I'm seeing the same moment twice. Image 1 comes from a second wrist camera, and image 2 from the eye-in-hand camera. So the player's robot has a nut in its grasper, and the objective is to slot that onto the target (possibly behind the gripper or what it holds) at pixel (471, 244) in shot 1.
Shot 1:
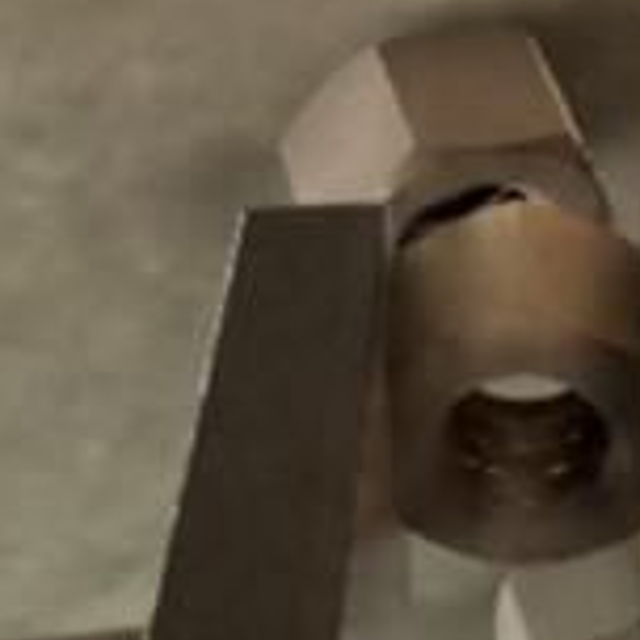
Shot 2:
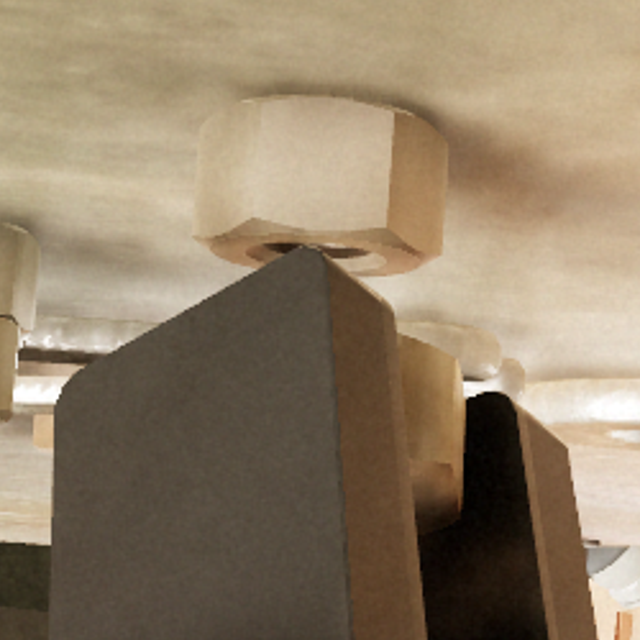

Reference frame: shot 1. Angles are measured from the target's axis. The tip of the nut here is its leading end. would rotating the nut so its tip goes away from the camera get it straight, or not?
no
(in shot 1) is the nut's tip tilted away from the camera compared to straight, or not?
yes
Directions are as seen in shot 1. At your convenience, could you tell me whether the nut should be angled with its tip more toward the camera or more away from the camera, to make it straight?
Toward
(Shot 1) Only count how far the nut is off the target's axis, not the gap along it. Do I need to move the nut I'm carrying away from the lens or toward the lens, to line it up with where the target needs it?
I need to move it away from the lens.
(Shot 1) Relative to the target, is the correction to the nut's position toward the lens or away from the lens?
Away from the lens
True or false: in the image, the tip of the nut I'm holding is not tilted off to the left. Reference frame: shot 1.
True
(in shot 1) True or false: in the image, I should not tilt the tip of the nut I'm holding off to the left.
False
